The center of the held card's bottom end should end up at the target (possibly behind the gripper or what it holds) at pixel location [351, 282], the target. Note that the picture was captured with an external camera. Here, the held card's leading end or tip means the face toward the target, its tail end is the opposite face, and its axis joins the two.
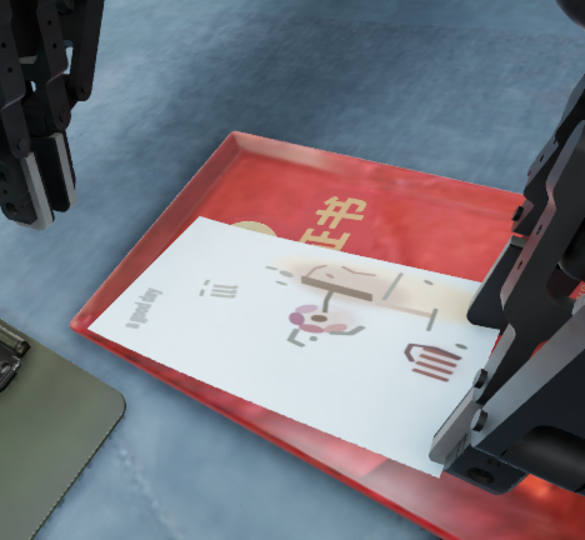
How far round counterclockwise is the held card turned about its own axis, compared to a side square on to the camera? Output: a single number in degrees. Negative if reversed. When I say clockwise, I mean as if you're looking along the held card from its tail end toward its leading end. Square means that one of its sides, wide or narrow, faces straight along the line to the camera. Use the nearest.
-25

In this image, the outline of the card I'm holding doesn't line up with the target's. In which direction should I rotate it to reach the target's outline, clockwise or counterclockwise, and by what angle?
Clockwise, 4°.

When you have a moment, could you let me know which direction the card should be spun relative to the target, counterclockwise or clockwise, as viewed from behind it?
Clockwise

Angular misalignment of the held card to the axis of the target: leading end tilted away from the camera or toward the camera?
toward

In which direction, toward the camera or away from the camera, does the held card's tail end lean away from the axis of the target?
away

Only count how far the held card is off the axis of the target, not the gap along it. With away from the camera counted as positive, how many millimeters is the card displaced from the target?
-33.0 mm

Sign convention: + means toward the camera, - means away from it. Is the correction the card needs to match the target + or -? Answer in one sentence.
The correction is -.
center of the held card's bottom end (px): (327, 328)
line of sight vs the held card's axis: 45°
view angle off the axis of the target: 37°
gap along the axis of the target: 14.6 mm
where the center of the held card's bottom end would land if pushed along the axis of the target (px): (329, 347)
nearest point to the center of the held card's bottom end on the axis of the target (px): (350, 261)
